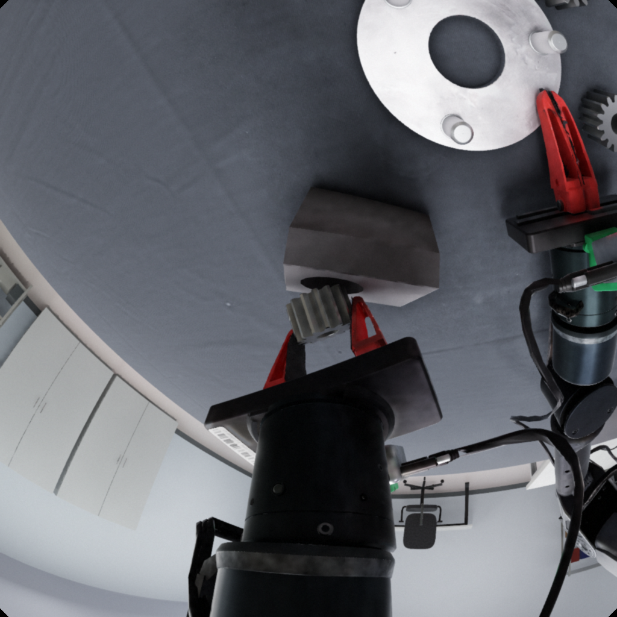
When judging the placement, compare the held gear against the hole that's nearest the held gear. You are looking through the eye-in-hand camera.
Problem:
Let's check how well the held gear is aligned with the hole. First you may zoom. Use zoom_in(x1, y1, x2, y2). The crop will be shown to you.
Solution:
zoom_in(210, 190, 360, 340)
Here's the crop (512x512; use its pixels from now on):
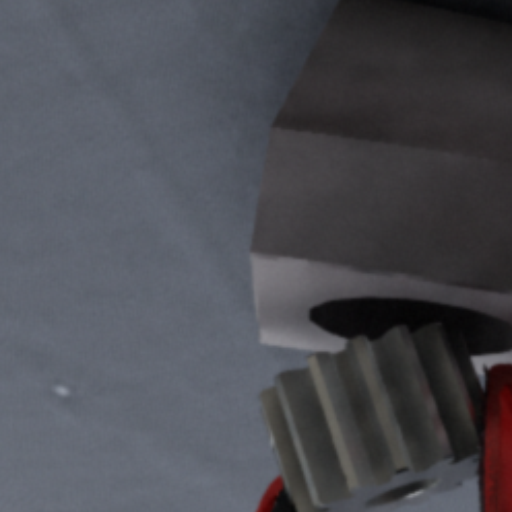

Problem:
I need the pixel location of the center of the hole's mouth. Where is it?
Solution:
[416, 329]

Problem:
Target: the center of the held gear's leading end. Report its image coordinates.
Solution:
[360, 370]

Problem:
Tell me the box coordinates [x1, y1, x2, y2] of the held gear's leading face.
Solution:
[258, 321, 461, 412]

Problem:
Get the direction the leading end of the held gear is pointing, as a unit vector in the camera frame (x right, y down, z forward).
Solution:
[-0.31, -0.91, 0.26]

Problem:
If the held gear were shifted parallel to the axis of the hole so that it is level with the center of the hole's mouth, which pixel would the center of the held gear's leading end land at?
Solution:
[366, 324]

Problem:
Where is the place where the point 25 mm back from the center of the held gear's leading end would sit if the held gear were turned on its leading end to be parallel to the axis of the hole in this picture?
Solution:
[343, 496]

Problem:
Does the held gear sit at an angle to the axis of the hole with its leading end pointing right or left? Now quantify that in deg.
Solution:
Left, 25°

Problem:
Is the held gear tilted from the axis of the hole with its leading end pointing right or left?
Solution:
Left

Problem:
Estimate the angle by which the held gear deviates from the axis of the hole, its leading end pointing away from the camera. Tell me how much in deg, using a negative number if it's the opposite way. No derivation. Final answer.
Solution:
7

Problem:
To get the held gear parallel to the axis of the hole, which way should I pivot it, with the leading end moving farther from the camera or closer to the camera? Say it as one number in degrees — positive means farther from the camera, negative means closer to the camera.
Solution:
-7

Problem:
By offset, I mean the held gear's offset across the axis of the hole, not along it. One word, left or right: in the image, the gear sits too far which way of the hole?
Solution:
left

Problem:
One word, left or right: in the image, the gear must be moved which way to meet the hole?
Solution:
right

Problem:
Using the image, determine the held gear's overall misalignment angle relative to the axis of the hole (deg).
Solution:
26°
